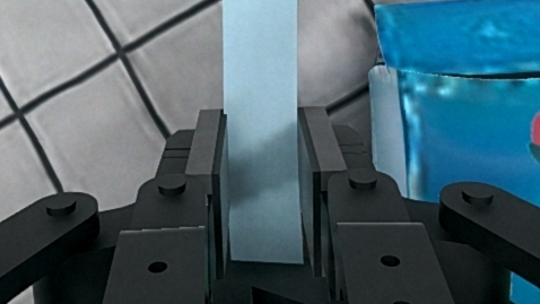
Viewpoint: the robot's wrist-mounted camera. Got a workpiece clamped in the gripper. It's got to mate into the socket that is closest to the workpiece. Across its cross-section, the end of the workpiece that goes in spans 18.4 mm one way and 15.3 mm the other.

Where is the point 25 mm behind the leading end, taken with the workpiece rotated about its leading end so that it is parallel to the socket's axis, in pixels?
(264, 148)

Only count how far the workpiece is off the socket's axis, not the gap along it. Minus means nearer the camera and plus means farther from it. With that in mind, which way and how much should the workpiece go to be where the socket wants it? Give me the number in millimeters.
+4.3 mm

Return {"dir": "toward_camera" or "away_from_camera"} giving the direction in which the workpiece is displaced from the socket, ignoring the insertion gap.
{"dir": "toward_camera"}

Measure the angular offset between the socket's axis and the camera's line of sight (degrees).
59

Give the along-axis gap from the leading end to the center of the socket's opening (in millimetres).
1.4

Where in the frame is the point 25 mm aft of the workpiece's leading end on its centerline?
(266, 149)

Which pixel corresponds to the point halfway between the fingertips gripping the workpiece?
(263, 157)

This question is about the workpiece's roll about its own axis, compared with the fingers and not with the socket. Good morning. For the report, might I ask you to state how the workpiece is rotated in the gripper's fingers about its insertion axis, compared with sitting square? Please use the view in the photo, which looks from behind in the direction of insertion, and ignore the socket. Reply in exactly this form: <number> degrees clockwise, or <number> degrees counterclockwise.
7 degrees clockwise

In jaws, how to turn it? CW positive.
-7°

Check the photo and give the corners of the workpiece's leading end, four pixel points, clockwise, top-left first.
(236, 225), (305, 228), (302, 263), (227, 259)

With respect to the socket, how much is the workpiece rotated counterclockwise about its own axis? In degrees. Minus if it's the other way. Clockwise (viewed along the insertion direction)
-6

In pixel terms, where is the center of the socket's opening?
(268, 239)

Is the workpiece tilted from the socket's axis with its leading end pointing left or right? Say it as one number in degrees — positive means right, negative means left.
-1

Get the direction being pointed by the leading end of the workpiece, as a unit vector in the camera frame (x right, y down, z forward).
[0.03, 0.98, 0.20]

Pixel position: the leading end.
(268, 243)

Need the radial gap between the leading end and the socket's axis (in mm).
4.3
